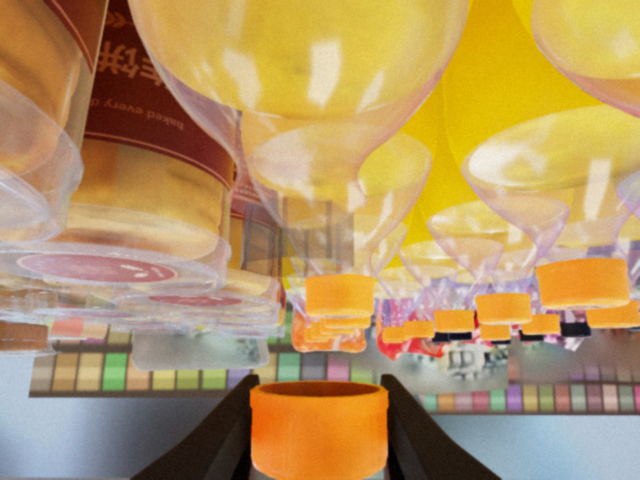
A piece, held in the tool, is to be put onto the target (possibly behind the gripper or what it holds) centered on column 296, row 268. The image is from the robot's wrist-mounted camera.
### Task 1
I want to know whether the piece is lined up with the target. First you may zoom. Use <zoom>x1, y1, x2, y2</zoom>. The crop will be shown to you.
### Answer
<zoom>130, 170, 440, 480</zoom>
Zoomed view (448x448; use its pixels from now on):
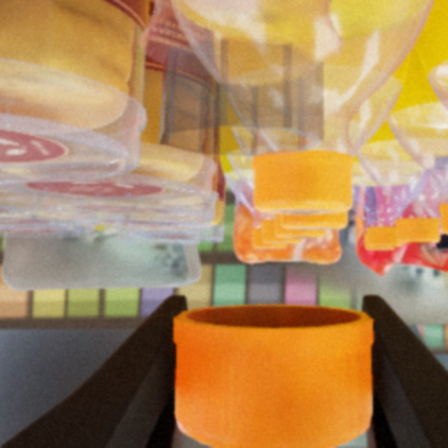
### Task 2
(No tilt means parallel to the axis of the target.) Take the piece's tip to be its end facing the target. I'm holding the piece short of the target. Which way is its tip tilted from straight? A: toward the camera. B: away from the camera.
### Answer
A
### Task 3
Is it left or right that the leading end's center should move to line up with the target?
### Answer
left
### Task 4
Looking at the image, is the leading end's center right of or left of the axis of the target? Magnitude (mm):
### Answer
right, 6 mm
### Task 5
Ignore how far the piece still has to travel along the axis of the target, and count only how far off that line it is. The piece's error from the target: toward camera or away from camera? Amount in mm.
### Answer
Away from camera, 8 mm.
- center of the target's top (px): x=240, y=142
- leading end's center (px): x=273, y=315
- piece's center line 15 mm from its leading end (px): x=273, y=417
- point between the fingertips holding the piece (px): x=274, y=322
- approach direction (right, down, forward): [0.01, -0.97, 0.25]
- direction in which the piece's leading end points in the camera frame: [0.00, -0.98, 0.20]
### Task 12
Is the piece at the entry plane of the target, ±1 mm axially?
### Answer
no
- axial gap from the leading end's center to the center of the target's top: 26 mm
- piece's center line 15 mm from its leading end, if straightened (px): x=273, y=418
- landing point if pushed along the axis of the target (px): x=274, y=151
